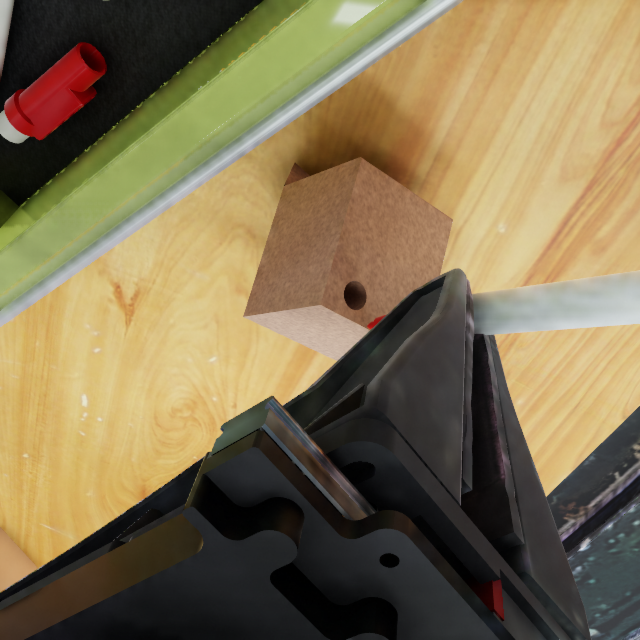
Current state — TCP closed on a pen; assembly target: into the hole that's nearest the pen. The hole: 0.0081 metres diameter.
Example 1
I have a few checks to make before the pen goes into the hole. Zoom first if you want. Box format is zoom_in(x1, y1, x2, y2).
zoom_in(290, 240, 440, 390)
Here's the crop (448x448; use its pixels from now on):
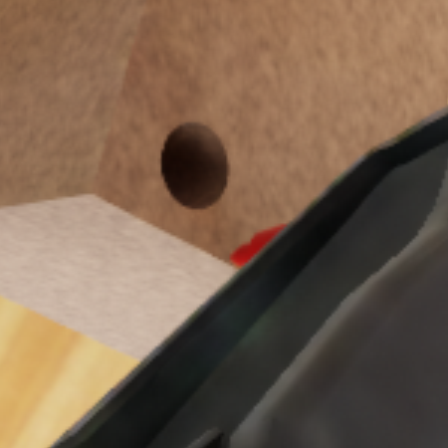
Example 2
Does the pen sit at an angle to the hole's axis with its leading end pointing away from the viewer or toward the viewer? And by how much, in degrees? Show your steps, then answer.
If it were straight, the pen would be seen about 41° from end-on
It's seen about 37° from end-on
Its back end leans 41 - 37 = 4° toward the viewer, so its leading end points away from the viewer
Final answer: 4° away
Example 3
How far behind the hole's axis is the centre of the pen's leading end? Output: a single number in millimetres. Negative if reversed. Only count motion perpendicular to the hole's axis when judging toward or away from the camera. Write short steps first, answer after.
Leading end at (234, 257), hole at (195, 165)
Gap along the axis ≈ 1.9 mm
Pushed straight in, it lands at (221, 259)
Its miss has a component of 13.3 px away from the viewer
Scale that way ≈ 8.26 px/mm
Offset = 13.3 / 8.26 = 1.6 mm
Final answer: +1.6
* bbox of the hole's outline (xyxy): [160, 122, 228, 209]
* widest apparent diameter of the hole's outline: 88 px
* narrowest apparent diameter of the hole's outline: 67 px
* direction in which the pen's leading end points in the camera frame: [-0.54, 0.07, 0.84]
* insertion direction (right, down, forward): [-0.60, 0.08, 0.79]
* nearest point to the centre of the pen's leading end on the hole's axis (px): (208, 163)
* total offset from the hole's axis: 9.0 mm
